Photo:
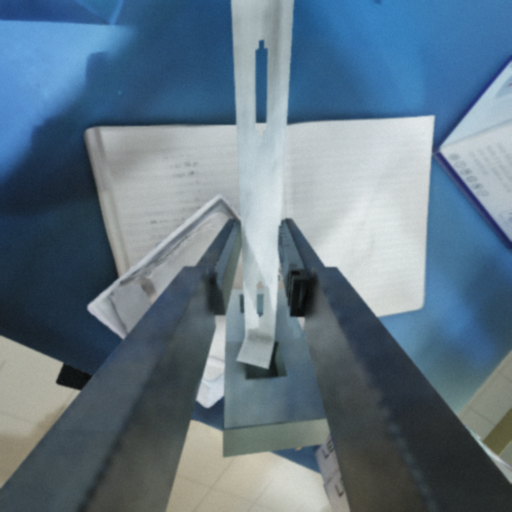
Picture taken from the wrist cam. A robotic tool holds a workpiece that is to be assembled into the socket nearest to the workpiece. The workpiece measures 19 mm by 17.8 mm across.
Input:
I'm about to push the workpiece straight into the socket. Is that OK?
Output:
No. Swing the workpiece's back end 5° to the right, pivoting on its leading end. Turn it 22° anticlockwise, as seen from its back end. Shift the workpiece 5.0 mm to the right. Then slide it straight in.
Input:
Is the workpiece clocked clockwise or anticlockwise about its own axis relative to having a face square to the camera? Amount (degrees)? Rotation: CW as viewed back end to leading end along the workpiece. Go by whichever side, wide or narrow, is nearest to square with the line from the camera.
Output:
16° clockwise
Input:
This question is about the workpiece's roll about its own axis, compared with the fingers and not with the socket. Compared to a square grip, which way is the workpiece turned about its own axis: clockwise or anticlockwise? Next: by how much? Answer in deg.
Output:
14° clockwise
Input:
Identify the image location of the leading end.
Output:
(256, 351)
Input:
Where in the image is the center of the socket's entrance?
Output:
(263, 358)
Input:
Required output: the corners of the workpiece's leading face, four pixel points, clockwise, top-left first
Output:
(246, 335), (274, 342), (268, 368), (236, 360)
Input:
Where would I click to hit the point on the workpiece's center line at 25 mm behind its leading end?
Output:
(256, 320)
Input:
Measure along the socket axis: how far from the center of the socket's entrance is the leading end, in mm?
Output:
4.5 mm
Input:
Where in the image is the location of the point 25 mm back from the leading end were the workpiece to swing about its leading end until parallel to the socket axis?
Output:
(260, 321)
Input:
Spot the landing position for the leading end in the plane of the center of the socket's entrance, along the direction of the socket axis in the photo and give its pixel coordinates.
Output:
(255, 355)
